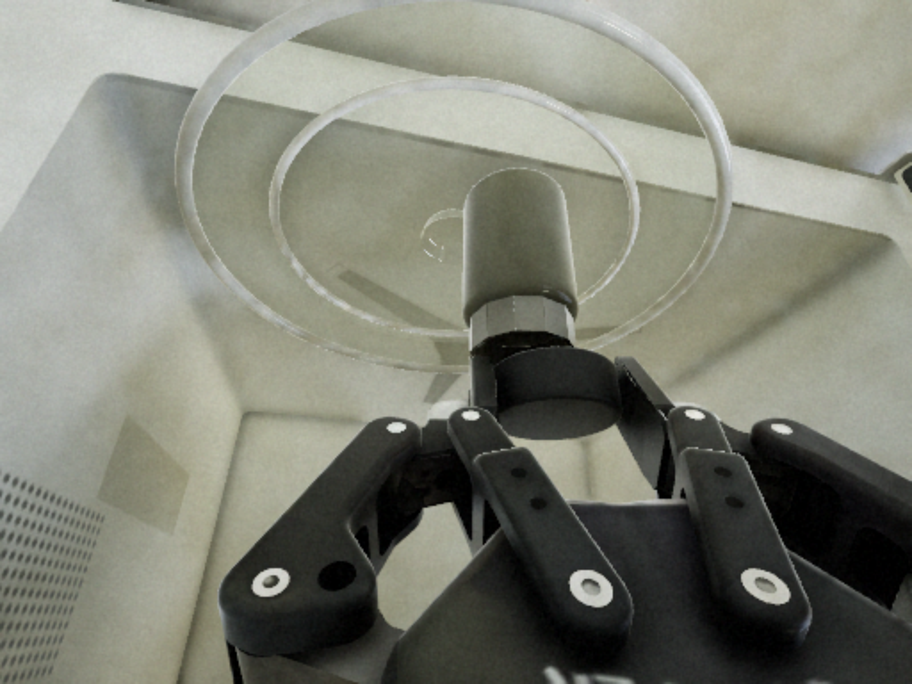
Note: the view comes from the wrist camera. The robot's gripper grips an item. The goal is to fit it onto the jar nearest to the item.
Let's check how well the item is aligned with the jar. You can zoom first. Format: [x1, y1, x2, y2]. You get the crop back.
[360, 260, 670, 570]
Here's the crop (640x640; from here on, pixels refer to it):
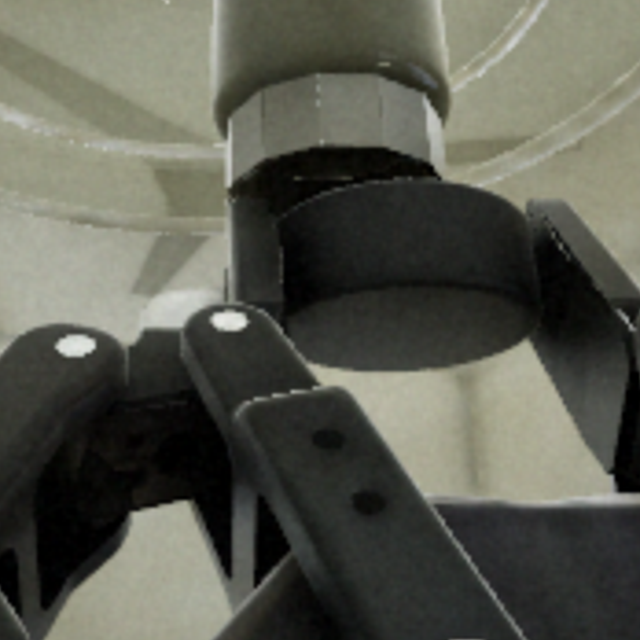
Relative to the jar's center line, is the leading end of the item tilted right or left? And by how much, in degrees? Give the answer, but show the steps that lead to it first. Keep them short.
Leading end at [393, 235]
10 mm back along its center line: [398, 292]
If it were straight, that would be at [398, 291]
The difference has a component of 0.3 px right
At about 6.33 px/mm, that's 0.3 / 6.33 = 0.0 mm
Its tail end leans asin(0.0 / 10) = 0° that way
Answer: 0°
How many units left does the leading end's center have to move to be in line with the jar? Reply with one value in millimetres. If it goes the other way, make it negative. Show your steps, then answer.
Leading end at [393, 235], jar at [335, 200]
Gap along the axis ≈ 6.3 mm
Pushed straight on, it lands at [390, 201]
Its miss has a component of 54.6 px right
Scale that way ≈ 6.01 px/mm
Offset = 54.6 / 6.01 = 9.1 mm
Answer: 9.1
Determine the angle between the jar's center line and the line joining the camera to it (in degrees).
63°
